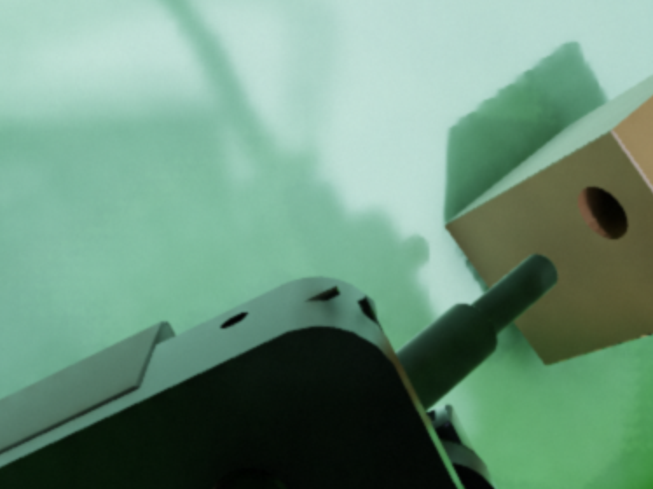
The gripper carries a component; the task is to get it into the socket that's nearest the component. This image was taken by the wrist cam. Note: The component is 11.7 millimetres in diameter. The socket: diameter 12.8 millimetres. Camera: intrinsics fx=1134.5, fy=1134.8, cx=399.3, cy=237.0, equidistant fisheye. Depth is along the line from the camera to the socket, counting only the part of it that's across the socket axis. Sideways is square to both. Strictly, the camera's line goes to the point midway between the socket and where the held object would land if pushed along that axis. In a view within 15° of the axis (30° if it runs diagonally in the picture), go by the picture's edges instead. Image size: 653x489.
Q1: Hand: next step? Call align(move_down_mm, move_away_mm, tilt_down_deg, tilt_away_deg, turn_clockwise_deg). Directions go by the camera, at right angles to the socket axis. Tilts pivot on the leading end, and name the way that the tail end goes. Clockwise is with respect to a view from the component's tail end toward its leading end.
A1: align(-0.5, -2.0, 1, 6, 0)
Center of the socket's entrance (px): [602, 213]
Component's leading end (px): [544, 268]
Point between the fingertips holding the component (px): [287, 478]
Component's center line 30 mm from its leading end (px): [449, 349]
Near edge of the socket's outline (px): [617, 200]
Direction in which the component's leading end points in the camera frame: [0.66, -0.48, 0.58]
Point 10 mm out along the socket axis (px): [573, 239]
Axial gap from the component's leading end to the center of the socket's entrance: 18.9 mm
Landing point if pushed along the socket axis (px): [599, 219]
